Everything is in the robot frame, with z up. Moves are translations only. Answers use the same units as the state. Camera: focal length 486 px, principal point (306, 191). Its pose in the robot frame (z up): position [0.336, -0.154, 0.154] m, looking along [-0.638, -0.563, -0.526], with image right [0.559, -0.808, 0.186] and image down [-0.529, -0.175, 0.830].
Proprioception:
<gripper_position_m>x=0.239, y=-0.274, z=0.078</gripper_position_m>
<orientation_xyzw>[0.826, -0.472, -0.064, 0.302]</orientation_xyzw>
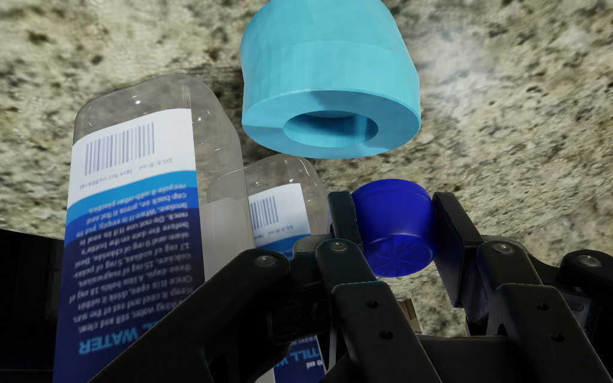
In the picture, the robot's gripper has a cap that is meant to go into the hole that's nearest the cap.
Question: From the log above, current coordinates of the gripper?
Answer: x=0.239, y=-0.274, z=0.078
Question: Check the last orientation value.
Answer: [0.826, -0.472, -0.064, 0.302]
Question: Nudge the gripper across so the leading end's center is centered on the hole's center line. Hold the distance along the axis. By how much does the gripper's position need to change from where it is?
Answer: x=-0.017, y=0.011, z=-0.006
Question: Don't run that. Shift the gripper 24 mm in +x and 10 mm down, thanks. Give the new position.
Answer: x=0.263, y=-0.274, z=0.068
